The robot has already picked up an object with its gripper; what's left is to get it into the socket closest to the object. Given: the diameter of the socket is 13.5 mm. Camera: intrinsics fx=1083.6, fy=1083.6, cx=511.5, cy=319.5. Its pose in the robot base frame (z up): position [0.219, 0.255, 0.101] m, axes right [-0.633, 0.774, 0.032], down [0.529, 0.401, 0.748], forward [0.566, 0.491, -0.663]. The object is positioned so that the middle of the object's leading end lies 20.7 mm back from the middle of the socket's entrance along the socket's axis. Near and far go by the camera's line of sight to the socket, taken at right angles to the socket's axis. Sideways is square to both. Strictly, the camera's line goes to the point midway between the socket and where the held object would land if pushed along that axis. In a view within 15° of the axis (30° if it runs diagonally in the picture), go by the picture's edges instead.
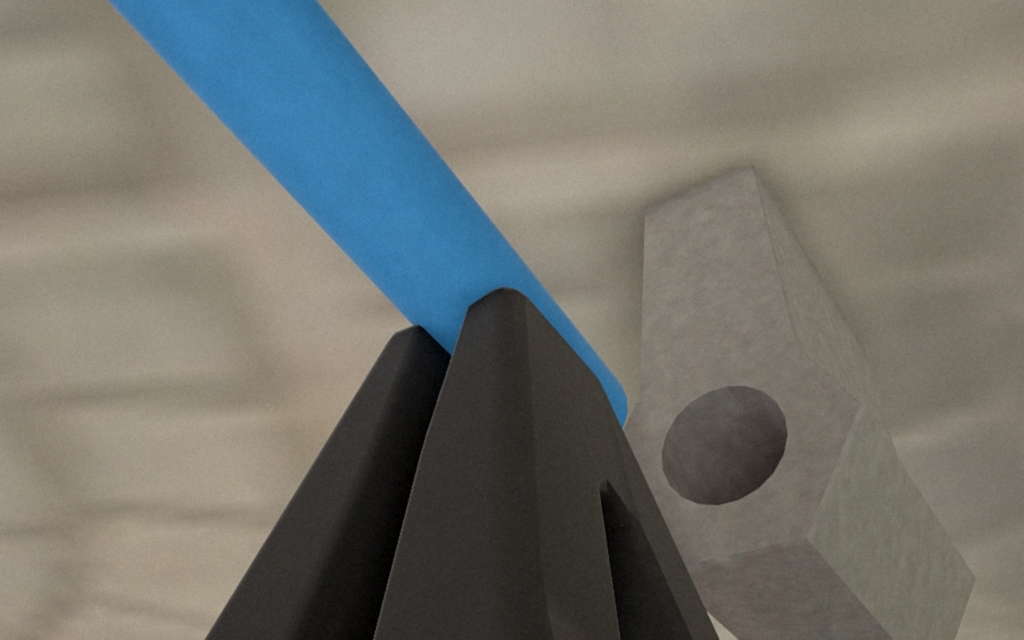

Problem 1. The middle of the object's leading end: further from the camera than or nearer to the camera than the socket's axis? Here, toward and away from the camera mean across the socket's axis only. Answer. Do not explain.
Nearer
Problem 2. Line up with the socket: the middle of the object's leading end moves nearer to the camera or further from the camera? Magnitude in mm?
Further, 4 mm
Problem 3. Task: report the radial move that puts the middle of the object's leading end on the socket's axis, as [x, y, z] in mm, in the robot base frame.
[-5.2, 1.7, -7.5]
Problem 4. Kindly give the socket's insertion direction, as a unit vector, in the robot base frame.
[0.32, 0.95, 0.00]
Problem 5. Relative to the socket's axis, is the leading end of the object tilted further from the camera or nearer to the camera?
Further
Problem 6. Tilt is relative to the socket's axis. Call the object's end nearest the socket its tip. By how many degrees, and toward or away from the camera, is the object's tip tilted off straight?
4.6 degrees, away from the camera.
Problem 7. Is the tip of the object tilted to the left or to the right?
The tip is tilted to the left.
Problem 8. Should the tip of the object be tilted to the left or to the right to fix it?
The tip should be tilted to the right.
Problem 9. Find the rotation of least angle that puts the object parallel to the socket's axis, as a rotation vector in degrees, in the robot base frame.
[3, -1, 5]
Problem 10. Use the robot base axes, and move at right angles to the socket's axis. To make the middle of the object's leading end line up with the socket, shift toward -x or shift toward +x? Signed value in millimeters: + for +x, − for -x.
-5
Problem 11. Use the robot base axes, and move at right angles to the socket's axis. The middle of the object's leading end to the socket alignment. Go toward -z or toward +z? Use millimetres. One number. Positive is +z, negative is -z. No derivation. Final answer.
-8
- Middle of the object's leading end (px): [580, 422]
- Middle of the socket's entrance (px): [722, 443]
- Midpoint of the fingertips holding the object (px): [497, 351]
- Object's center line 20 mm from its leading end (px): [468, 292]
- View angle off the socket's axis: 37.7°
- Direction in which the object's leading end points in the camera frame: [0.46, 0.54, 0.71]
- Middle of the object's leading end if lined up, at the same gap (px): [628, 333]
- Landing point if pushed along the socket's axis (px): [683, 525]
